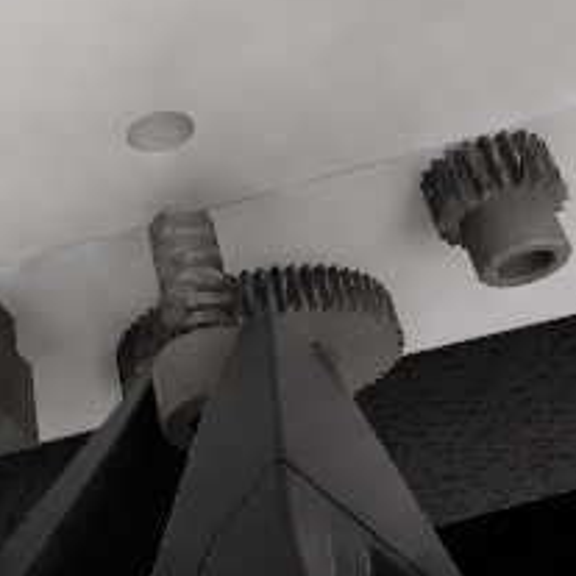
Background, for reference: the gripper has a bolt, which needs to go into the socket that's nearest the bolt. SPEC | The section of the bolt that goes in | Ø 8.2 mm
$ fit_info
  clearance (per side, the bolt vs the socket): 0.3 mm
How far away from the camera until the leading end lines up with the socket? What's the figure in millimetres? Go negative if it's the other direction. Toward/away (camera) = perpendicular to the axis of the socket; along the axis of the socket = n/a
0.0
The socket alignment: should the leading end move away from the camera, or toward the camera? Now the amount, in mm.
0.0 mm
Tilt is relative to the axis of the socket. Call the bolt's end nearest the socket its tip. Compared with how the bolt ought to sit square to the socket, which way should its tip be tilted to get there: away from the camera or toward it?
Toward it
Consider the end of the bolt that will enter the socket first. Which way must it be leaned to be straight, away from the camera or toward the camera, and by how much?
Toward the camera, 11°
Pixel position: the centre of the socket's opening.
(160, 133)
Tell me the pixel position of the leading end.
(180, 227)
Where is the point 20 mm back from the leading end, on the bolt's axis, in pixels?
(208, 358)
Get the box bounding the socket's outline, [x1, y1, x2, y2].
[127, 112, 193, 153]
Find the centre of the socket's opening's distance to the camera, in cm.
13.2 cm
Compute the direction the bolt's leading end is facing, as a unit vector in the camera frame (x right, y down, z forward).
[-0.10, -0.67, 0.73]
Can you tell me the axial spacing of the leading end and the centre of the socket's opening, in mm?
14.9 mm
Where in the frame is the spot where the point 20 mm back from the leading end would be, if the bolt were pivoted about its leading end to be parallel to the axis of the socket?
(212, 375)
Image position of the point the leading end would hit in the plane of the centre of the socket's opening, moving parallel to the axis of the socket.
(160, 133)
